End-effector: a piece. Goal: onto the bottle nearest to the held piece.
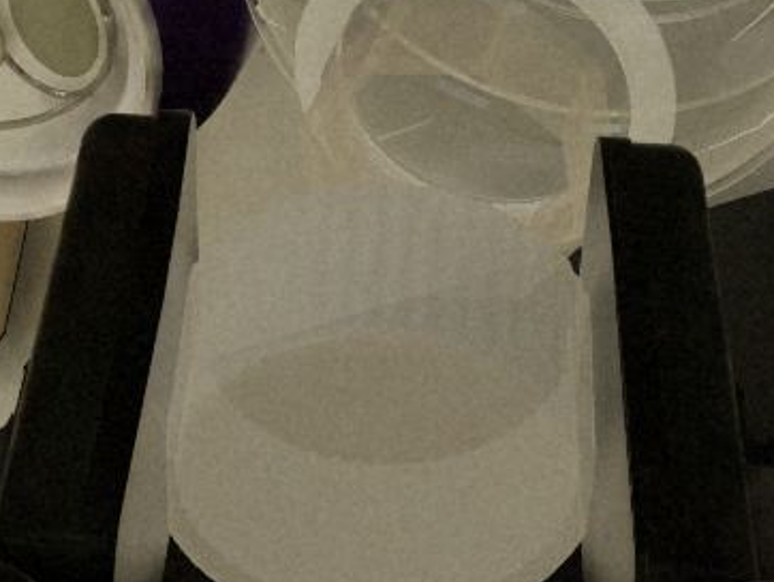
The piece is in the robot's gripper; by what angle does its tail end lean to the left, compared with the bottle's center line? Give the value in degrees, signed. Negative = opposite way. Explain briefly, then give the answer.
Leading end at [385, 338]
10 mm back along its center line: [378, 453]
If it were straight, that would be at [344, 440]
The difference has a component of 36.9 px to the right
At about 15.44 px/mm, that's 36.9 / 15.44 = 2.4 mm
Its tail end leans asin(2.4 / 10) = 14° that way, so its leading end points to the left
=> -14
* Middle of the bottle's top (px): [445, 182]
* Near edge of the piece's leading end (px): [449, 187]
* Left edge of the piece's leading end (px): [178, 292]
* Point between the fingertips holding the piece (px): [389, 233]
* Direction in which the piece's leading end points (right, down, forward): [-0.02, -0.54, 0.84]
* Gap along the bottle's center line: 18.2 mm
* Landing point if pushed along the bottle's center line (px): [449, 182]
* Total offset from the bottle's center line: 0.3 mm
